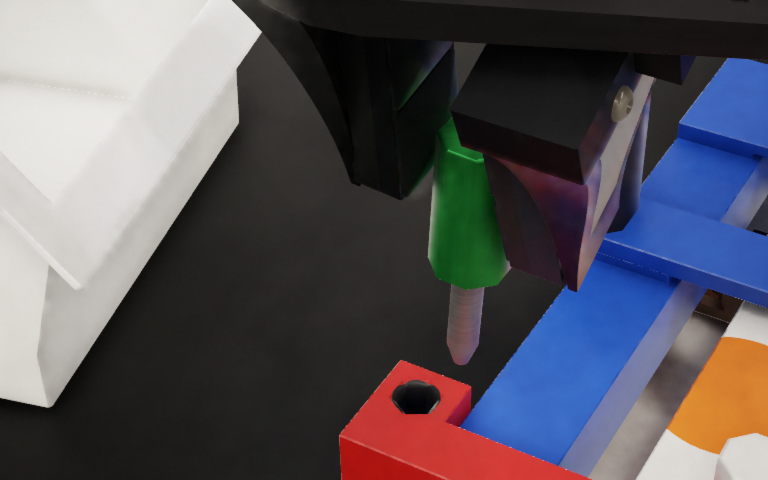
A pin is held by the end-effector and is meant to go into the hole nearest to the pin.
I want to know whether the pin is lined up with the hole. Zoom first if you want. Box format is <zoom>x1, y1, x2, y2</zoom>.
<zoom>370, 210, 640, 480</zoom>
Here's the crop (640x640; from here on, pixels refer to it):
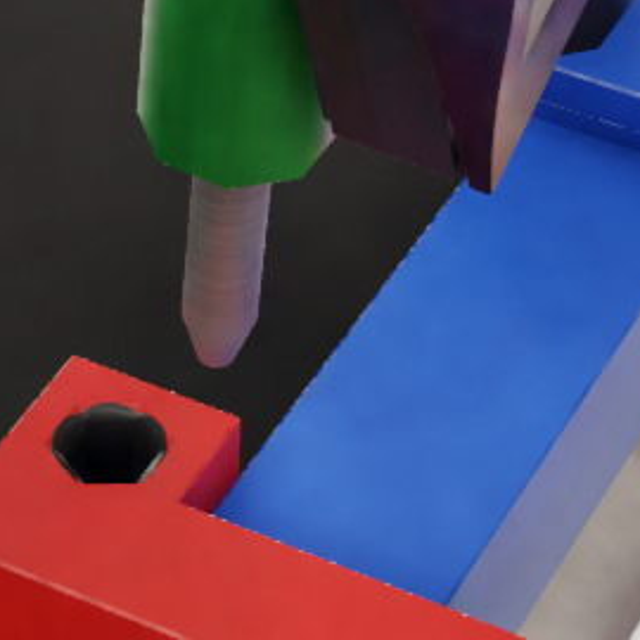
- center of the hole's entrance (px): [110, 442]
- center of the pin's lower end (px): [215, 357]
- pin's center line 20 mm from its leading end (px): [232, 170]
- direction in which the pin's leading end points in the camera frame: [-0.03, 0.76, 0.64]
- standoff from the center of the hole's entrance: 9.7 mm
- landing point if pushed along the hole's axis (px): [213, 444]

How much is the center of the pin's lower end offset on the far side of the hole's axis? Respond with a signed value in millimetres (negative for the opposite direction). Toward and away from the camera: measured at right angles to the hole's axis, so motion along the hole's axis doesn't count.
-0.1

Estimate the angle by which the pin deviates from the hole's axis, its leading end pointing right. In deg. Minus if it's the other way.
-2.9

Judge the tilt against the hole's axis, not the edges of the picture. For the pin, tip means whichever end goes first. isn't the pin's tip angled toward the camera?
no

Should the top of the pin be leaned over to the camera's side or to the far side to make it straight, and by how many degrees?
To the far side, 1.8 degrees.
